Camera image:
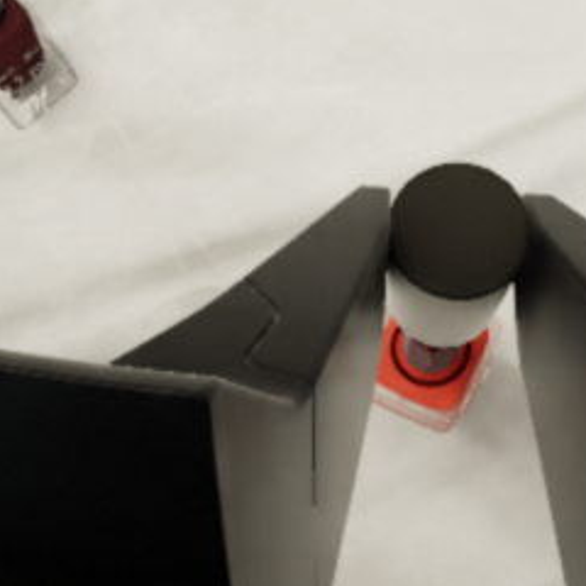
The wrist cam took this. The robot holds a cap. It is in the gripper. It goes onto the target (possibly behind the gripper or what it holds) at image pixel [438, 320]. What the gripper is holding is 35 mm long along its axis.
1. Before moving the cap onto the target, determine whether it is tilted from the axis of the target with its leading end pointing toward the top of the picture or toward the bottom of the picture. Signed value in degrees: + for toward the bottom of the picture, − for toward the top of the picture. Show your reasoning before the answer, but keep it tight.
Leading end at x=443, y=294
30 mm back along its center line: x=456, y=239
If it were straight, that would be at x=457, y=237
The difference has a component of 2.0 px toward the bottom of the picture
At about 7.91 px/mm, that's 2.0 / 7.91 = 0.3 mm
Its tail end leans asin(0.3 / 30) = 1° that way, so its leading end points toward the top of the picture
=> -1
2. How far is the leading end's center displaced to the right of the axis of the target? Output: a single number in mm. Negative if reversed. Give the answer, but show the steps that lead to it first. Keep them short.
Leading end at x=443, y=294, target at x=438, y=320
Gap along the axis ≈ 31.0 mm
Pushed straight on, it lands at x=433, y=331
Its miss has a component of 4.6 px to the left
Scale that way ≈ 5.27 px/mm
Offset = 4.6 / 5.27 = 0.9 mm
=> -0.9
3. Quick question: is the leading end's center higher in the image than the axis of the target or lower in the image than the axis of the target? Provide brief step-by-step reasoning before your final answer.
Leading end at x=443, y=294, target at x=438, y=320
Gap along the axis ≈ 31.0 mm
Pushed straight on, it lands at x=433, y=331
Its miss has a component of 11.1 px toward the bottom of the picture
Scale that way ≈ 5.12 px/mm
Offset = 11.1 / 5.12 = 2.2 mm
=> Lower
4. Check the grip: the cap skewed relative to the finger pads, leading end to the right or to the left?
Right
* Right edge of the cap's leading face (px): x=497, y=293
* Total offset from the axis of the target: 2.3 mm
